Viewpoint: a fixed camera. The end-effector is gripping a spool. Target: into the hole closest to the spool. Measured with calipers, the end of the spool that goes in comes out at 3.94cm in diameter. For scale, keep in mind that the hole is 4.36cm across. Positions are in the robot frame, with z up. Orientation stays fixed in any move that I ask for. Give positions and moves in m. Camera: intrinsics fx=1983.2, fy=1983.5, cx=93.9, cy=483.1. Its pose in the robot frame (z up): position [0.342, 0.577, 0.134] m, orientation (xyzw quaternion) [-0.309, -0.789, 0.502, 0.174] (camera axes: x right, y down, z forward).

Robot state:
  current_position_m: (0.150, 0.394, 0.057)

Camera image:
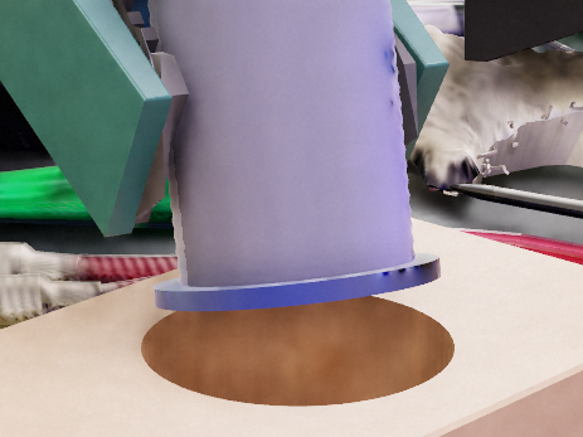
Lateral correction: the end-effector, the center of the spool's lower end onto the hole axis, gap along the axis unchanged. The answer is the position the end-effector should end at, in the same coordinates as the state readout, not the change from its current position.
(0.150, 0.394, 0.057)
